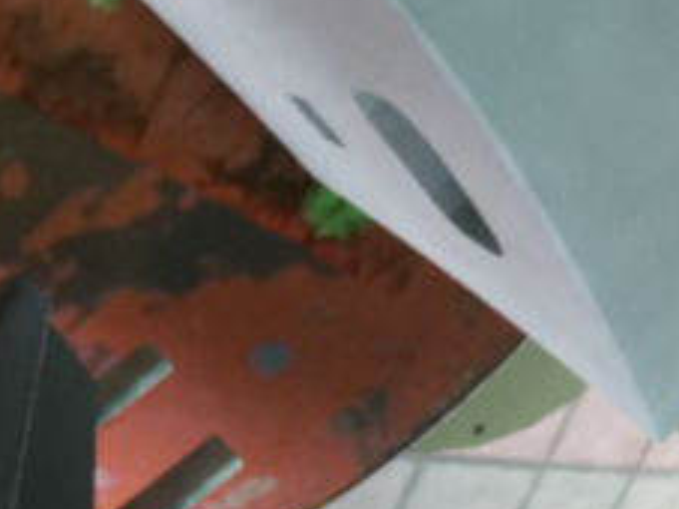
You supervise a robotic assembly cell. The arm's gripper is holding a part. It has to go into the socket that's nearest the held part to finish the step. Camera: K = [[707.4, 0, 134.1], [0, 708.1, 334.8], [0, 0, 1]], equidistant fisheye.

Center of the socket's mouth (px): (429, 173)
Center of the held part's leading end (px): (196, 402)
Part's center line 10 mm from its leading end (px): (116, 465)
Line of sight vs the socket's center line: 78°
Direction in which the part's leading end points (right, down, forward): [0.79, -0.61, 0.06]
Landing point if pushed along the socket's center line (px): (441, 167)
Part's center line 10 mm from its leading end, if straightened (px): (125, 466)

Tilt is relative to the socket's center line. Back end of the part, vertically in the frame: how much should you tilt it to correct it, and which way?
4°, down

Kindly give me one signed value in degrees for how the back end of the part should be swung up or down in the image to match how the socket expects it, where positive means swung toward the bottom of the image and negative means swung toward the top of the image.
+4°

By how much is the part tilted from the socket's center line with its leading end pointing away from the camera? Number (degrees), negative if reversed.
18

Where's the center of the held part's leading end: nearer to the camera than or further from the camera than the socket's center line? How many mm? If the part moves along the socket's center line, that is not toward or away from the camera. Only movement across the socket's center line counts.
Nearer, 5.9 mm

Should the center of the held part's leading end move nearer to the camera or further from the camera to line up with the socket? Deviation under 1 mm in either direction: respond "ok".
Further

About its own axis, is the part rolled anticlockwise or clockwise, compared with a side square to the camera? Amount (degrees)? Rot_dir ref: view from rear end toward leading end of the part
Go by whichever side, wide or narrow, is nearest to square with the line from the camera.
Clockwise, 30°
